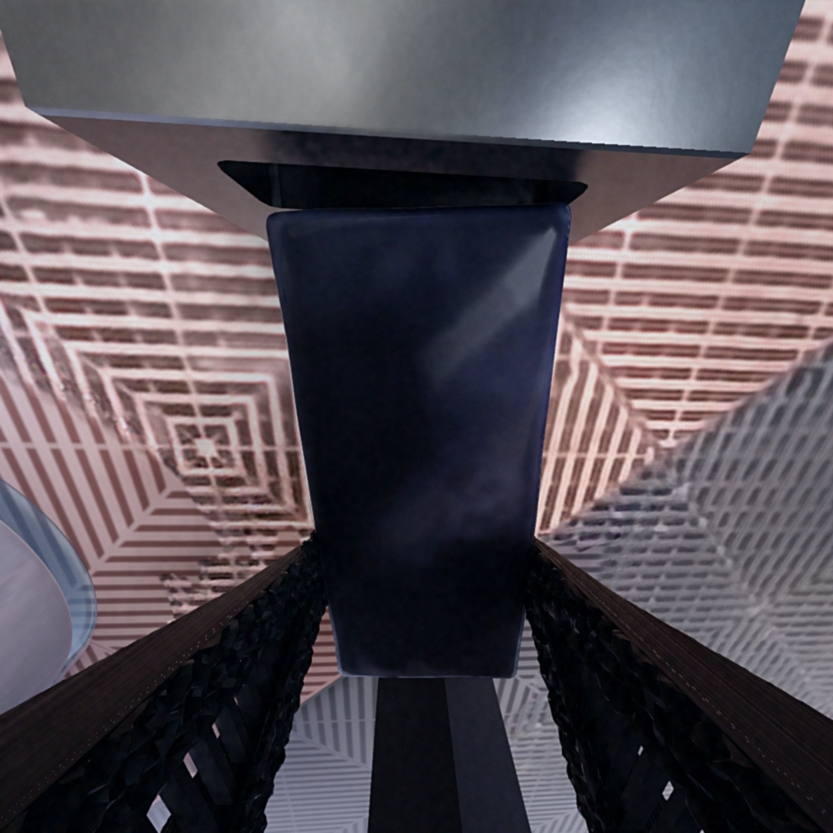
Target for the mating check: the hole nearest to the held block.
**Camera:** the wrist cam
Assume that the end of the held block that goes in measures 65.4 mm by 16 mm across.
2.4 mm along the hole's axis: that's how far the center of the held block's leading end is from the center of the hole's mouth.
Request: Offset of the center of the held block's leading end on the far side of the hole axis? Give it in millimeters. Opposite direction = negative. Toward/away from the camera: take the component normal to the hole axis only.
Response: 2

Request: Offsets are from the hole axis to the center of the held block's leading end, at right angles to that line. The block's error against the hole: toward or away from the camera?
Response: Away
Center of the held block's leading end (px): x=415, y=215

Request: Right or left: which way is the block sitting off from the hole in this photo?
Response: right

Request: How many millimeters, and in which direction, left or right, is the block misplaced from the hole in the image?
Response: 2 mm, right
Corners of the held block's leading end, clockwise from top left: x=261, y=206, x=572, y=191, x=541, y=222, x=294, y=233
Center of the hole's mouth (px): x=406, y=197

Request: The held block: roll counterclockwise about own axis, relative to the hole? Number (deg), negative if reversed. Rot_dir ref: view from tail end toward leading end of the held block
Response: 2

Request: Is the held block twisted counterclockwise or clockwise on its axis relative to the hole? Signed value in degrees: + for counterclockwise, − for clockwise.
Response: 2

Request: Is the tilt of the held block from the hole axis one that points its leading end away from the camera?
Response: Yes

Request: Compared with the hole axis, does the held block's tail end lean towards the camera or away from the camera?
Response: Towards
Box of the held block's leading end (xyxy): [261, 191, 572, 233]
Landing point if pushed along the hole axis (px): x=415, y=202

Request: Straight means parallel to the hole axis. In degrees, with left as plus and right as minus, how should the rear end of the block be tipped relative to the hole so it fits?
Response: +4°
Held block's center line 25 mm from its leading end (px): x=418, y=329
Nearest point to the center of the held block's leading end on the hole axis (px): x=405, y=210
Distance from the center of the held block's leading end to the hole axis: 3 mm
